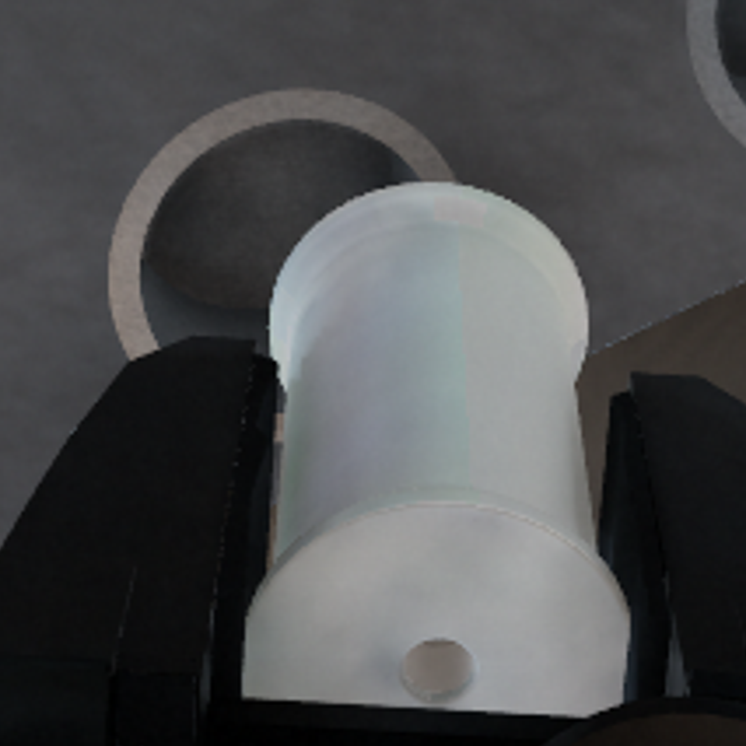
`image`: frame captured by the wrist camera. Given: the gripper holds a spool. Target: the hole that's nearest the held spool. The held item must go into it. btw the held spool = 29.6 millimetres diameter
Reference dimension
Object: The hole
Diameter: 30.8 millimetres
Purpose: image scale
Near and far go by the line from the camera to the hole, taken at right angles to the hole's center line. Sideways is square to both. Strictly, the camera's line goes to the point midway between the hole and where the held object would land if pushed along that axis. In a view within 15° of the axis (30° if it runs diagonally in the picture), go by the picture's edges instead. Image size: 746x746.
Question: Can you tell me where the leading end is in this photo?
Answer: (428, 322)
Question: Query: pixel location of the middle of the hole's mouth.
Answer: (293, 267)
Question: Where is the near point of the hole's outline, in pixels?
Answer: (230, 136)
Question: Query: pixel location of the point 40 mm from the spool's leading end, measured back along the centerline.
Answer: (436, 601)
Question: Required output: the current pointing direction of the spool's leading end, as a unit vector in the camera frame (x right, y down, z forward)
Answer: [-0.03, -0.32, 0.95]
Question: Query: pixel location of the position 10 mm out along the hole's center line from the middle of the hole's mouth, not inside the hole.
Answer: (309, 304)
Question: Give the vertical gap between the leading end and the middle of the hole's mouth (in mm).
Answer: 19 mm
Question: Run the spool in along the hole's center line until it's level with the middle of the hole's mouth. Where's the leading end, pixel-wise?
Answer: (391, 253)
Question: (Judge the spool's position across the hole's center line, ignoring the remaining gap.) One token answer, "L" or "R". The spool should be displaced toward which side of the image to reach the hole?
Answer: L
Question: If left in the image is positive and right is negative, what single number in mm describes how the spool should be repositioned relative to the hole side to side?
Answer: +9 mm
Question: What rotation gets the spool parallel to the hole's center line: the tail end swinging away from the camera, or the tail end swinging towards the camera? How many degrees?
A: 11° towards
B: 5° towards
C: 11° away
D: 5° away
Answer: B
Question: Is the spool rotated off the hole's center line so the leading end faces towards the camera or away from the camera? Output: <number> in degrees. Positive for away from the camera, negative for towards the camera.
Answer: -5
